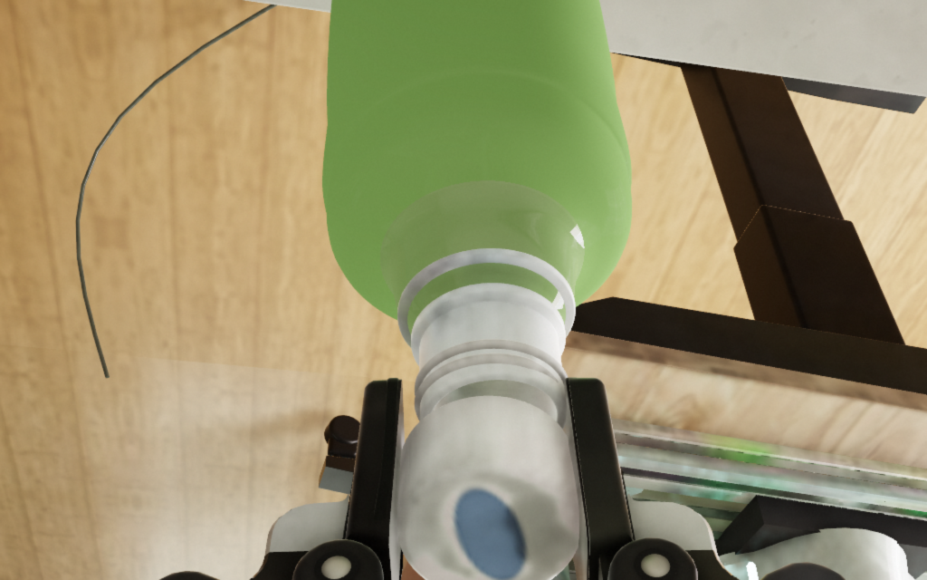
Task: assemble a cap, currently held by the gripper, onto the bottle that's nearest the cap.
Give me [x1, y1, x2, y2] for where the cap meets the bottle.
[310, 260, 630, 580]
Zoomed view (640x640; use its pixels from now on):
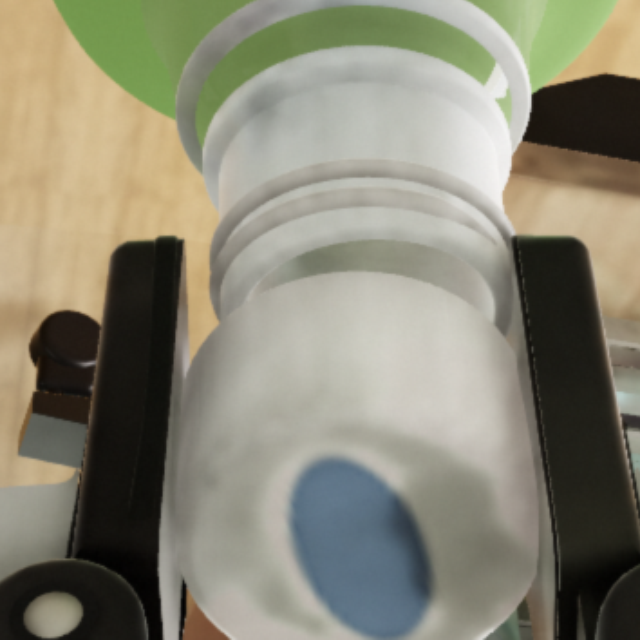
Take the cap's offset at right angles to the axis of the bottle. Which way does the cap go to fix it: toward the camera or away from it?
Toward the camera, 4.4 mm.
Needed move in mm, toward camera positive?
4.4 mm
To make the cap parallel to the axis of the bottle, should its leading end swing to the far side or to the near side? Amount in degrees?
15° to the near side
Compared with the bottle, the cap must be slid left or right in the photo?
Right
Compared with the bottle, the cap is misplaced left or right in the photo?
Left
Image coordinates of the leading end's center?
[353, 411]
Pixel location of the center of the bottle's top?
[368, 323]
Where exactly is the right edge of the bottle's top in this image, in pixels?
[518, 314]
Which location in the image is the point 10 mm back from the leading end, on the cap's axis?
[357, 491]
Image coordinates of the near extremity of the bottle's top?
[363, 226]
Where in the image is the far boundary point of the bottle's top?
[373, 409]
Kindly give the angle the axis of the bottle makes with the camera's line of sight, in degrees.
53
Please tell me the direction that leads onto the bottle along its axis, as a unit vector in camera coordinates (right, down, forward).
[-0.03, -0.71, 0.70]
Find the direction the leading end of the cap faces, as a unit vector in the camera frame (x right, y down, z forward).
[-0.01, -0.50, 0.87]
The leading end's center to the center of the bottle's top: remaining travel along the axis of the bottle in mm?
6.0 mm
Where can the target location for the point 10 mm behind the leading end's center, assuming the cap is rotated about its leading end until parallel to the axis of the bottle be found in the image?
[359, 512]
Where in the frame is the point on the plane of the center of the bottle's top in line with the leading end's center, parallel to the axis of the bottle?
[350, 354]
